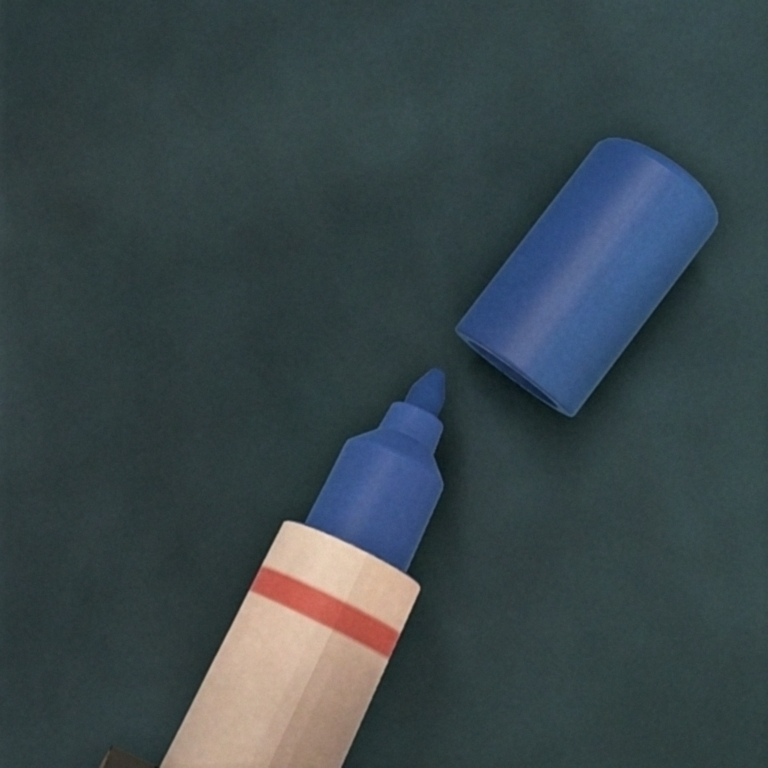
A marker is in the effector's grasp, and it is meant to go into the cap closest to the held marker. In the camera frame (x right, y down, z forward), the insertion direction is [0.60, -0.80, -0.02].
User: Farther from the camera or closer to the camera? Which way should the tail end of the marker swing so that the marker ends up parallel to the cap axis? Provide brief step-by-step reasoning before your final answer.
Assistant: If it were straight, the marker would be seen about 89° from end-on
It's seen about 71° from end-on
Its tail end leans 89 - 71 = 18° closer to the camera, so its leading end points farther from the camera
Answer: farther
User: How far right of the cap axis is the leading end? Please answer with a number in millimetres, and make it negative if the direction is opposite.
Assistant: -7.7
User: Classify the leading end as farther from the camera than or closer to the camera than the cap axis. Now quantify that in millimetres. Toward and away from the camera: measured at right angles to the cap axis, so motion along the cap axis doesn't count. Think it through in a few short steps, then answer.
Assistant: Leading end at (439, 370), cap at (512, 373)
Gap along the axis ≈ 5.4 mm
Pushed straight in, it lands at (465, 336)
Its miss has a component of 1.4 px closer to the camera
Scale that way ≈ 0.57 px/mm
Offset = 1.4 / 0.57 = 2.5 mm
Answer: 2.5 mm closer
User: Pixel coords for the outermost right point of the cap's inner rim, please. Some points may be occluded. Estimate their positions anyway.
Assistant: (556, 406)
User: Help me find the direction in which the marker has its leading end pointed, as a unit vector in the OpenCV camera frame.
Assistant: [0.42, -0.86, 0.29]
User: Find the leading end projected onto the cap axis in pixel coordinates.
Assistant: (486, 407)
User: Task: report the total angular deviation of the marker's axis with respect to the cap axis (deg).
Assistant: 21
